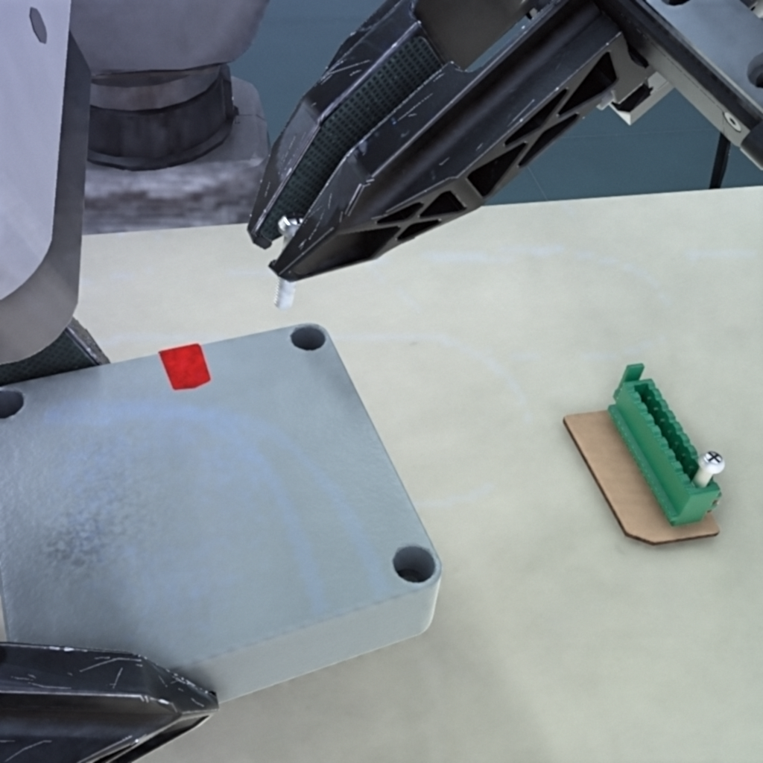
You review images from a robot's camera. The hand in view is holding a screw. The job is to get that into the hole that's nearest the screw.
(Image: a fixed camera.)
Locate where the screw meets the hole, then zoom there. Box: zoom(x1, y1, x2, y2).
zoom(160, 120, 400, 360)
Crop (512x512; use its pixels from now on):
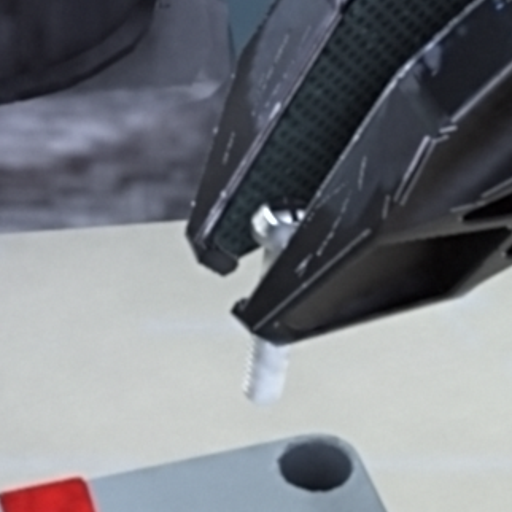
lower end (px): [261, 395]
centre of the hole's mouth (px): [316, 464]
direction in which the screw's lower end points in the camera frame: [-0.20, 0.68, 0.70]
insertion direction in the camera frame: [-0.07, 0.67, 0.73]
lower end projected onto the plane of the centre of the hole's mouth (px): [262, 476]
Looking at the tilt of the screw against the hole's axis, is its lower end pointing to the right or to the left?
left
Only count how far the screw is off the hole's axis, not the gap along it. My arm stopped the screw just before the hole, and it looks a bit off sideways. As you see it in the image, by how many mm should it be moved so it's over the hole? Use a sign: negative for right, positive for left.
-6 mm
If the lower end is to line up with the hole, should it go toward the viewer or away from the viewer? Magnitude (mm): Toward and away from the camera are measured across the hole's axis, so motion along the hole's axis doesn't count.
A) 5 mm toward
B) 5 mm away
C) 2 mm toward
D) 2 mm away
D
